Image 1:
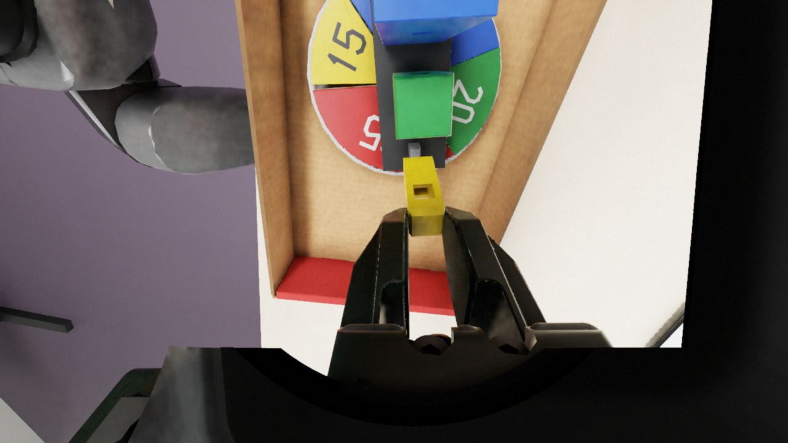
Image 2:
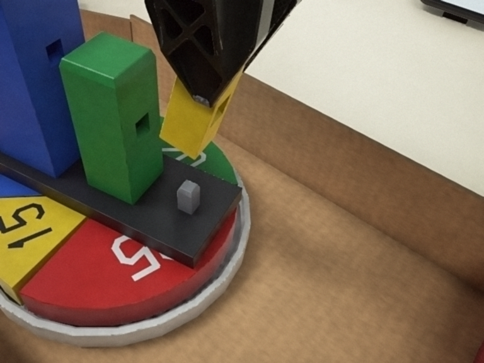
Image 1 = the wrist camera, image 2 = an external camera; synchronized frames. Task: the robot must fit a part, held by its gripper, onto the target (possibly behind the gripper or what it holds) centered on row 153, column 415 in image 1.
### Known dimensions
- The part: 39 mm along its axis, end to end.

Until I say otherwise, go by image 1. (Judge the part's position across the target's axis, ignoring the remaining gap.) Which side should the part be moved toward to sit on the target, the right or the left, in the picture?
right
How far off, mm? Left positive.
1 mm
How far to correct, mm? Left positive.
-1 mm
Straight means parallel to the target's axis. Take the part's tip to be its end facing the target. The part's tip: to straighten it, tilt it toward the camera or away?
Away, by 15°.
